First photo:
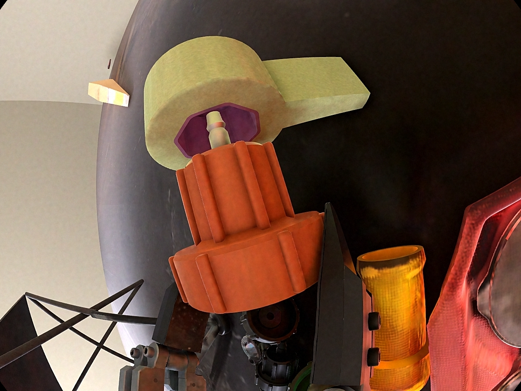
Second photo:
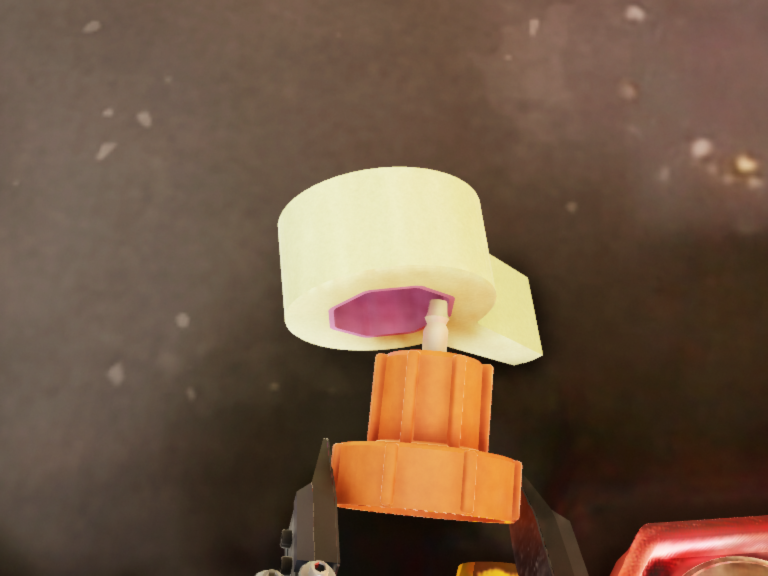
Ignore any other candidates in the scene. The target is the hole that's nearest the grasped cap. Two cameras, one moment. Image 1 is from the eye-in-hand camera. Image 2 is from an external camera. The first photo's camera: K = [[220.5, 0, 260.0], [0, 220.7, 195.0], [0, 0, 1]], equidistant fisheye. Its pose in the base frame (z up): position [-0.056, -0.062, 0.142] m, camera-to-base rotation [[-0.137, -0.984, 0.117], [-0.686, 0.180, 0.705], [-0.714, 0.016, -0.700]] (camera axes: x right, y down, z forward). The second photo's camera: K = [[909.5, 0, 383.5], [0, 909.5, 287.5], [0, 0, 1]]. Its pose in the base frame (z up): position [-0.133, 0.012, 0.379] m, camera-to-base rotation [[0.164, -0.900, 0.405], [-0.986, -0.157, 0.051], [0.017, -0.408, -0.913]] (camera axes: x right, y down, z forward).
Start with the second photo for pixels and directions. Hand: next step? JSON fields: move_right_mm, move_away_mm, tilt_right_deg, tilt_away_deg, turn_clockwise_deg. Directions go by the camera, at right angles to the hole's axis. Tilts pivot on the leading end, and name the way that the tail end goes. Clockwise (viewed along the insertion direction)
{"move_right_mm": -16.8, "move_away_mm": 12.1, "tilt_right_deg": 13, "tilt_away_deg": -7, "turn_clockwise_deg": 0}
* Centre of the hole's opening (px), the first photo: (219, 135)
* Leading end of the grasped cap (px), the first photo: (212, 114)
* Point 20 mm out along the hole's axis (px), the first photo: (229, 168)
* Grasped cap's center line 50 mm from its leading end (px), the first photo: (244, 228)
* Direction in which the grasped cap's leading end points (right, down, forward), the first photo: [-0.29, -0.96, 0.06]
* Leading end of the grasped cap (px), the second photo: (438, 301)
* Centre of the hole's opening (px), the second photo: (391, 313)
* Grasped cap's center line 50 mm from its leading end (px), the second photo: (426, 448)
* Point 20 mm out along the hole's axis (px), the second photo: (398, 366)
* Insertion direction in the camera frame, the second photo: [-0.11, -0.91, 0.40]
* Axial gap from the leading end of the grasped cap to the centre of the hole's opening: 3 mm
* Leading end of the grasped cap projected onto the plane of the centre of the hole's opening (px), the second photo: (437, 293)
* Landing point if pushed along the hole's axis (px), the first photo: (211, 109)
